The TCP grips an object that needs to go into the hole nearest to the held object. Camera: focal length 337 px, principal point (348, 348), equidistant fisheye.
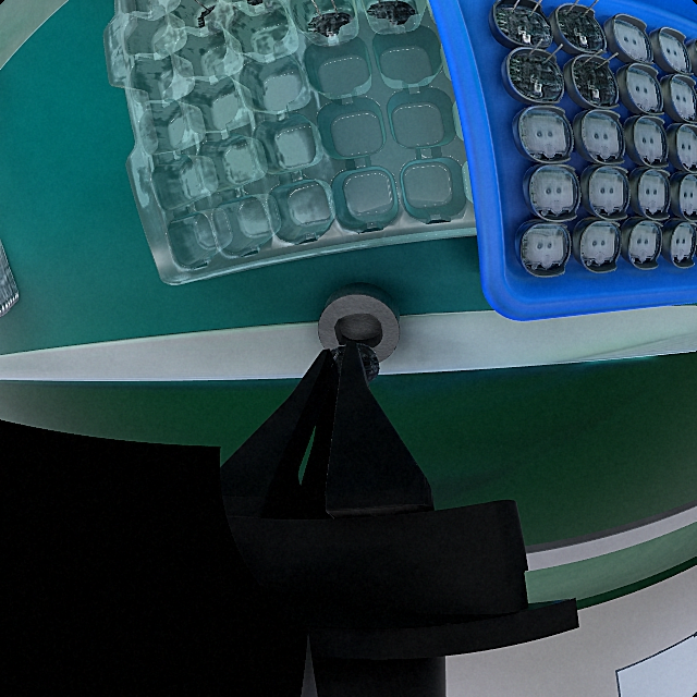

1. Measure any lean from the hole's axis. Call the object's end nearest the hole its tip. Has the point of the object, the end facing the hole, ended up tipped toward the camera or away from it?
Away from it
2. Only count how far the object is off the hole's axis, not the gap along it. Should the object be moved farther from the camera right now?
Yes
